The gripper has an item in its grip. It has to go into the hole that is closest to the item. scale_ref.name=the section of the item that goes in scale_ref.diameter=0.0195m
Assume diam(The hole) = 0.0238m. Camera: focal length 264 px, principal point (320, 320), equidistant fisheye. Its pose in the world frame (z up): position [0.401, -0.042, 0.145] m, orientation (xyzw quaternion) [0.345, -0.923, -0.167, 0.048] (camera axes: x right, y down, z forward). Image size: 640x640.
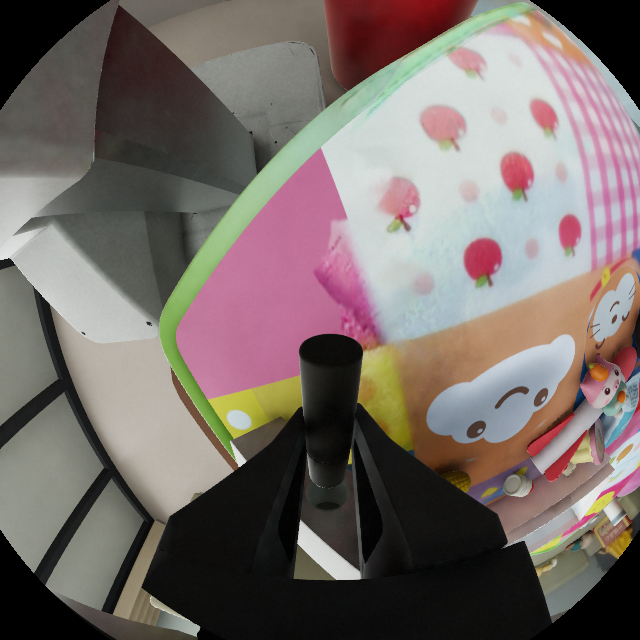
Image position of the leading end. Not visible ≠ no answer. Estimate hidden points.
(327, 473)

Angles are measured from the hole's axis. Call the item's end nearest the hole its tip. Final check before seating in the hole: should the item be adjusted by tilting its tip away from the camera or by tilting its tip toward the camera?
It should be adjusted by tilting its tip 5.6° toward the camera.

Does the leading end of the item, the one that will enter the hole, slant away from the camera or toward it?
away

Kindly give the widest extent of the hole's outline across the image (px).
44 px

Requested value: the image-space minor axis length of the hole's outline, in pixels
35 px

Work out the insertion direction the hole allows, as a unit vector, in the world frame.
[-0.67, 0.74, 0.00]

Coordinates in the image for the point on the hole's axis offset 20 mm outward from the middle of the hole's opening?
(327, 471)

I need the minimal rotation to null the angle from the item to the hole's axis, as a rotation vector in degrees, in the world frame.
[4, 4, 1]

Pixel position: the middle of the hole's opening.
(327, 492)

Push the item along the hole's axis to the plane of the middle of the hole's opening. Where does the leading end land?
(327, 491)

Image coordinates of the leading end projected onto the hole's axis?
(327, 474)

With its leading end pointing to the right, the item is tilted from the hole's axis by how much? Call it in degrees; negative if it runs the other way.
-1.2

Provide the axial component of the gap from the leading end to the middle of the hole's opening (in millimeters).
17.2 mm
